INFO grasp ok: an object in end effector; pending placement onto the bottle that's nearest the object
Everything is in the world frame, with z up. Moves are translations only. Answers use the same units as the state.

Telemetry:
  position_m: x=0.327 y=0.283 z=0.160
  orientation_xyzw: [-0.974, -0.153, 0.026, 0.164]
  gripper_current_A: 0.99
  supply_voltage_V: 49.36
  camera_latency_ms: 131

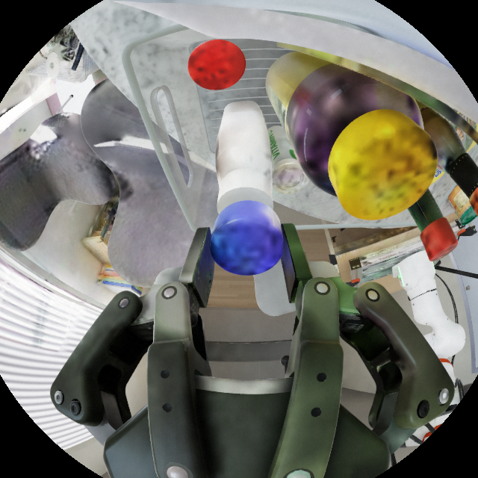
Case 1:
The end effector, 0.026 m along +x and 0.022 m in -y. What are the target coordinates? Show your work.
Now at x=0.327 y=0.283 z=0.160
Move by x=0.026 y=-0.022 z=0.000
x: 0.327 + 0.026 = 0.353
y: 0.283 - 0.022 = 0.261
z: 0.160 + 0.000 = 0.160
So: x=0.353 y=0.261 z=0.160
